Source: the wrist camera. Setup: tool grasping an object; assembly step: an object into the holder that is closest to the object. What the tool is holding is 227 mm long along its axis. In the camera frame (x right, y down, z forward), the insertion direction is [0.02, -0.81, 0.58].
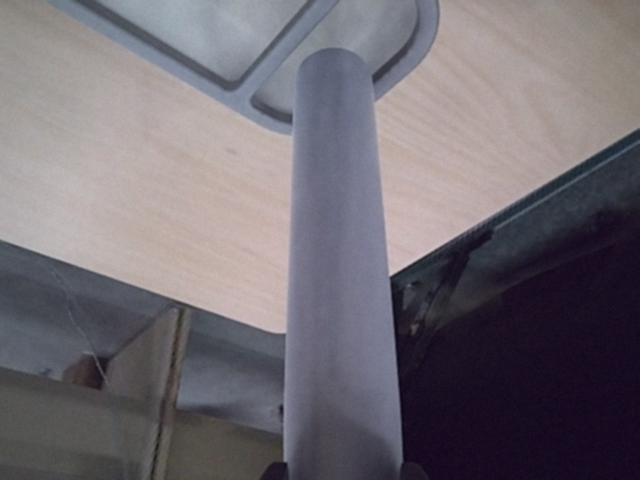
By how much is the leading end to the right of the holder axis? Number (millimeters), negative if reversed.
-2
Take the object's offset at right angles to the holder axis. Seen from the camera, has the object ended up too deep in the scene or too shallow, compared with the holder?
Too deep
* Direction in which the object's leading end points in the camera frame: [0.00, -0.80, 0.59]
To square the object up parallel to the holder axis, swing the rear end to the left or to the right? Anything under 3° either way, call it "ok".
ok
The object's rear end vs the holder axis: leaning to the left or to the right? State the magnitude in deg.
Right, 1°
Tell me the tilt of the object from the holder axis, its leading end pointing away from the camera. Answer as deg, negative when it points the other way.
1
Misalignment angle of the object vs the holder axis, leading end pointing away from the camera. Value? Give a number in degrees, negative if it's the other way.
1
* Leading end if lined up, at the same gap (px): [338, 72]
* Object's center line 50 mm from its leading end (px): [336, 196]
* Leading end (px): [333, 78]
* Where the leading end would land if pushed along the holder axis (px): [333, 70]
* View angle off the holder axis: 38°
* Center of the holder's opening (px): [338, 65]
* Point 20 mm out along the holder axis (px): [338, 107]
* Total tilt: 2°
